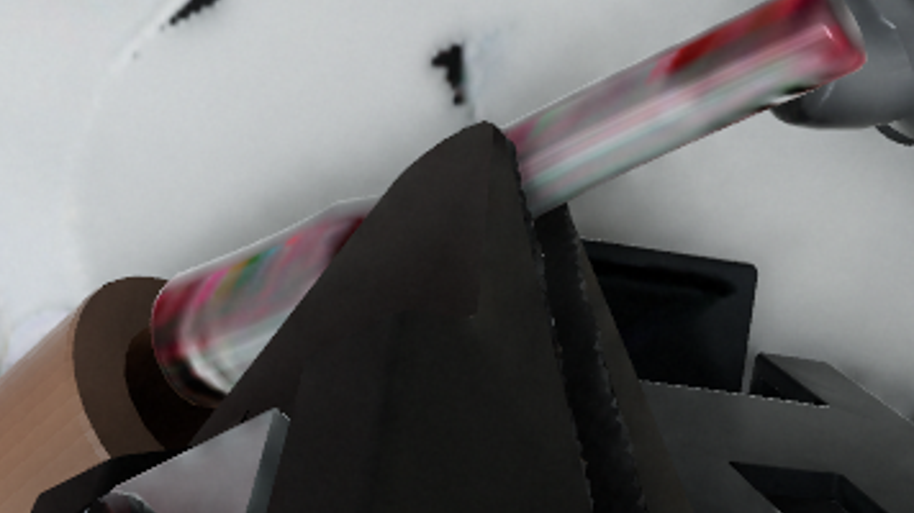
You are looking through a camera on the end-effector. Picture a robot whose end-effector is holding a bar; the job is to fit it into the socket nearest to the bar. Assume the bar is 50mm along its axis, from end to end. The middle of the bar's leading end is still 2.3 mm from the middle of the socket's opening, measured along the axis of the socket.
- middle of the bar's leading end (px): (189, 346)
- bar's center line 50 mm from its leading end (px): (854, 33)
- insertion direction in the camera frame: [-0.64, 0.63, 0.43]
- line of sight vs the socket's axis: 50°
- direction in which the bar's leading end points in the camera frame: [-0.76, 0.46, 0.45]
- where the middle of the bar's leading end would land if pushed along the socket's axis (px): (169, 362)
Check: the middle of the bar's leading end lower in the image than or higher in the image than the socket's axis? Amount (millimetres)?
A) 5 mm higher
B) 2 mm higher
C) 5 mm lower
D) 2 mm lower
B
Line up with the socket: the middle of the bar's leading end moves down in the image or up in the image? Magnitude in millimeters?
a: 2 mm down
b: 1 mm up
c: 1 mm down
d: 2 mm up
a
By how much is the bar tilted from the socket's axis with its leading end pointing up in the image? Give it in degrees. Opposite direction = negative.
12
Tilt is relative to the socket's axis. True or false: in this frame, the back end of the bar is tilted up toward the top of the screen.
False
